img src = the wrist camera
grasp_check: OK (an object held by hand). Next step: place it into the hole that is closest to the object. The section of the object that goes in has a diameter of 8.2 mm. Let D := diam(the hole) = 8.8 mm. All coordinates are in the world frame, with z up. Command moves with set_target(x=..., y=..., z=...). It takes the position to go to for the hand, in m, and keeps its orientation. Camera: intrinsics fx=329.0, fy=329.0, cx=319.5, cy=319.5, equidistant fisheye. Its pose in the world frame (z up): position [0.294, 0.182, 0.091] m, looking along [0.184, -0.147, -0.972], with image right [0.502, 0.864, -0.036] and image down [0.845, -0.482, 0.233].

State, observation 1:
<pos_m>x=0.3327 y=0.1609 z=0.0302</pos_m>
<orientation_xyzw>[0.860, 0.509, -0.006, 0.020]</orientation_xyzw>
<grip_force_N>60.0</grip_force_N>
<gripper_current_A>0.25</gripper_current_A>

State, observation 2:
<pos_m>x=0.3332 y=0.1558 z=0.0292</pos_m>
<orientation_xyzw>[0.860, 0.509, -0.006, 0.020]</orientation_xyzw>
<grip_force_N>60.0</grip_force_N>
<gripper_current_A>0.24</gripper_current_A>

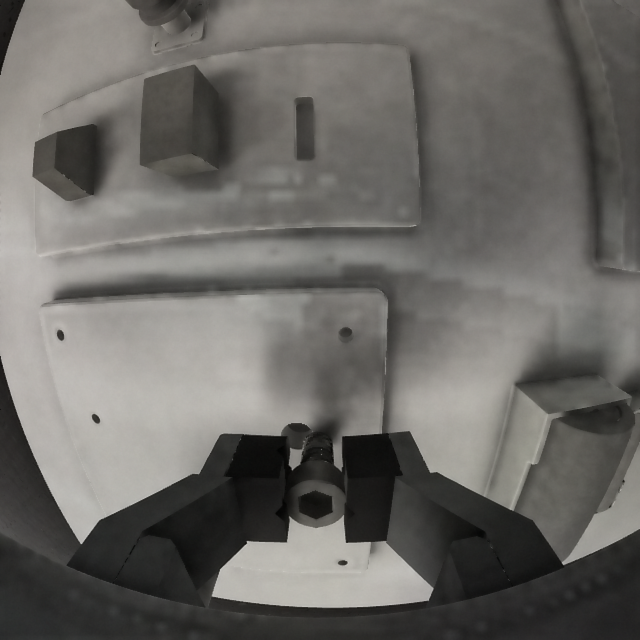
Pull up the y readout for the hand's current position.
0.1558 m
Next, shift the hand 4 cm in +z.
set_target(x=0.3332, y=0.1558, z=0.0692)
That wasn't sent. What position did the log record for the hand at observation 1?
x=0.3327 y=0.1609 z=0.0302
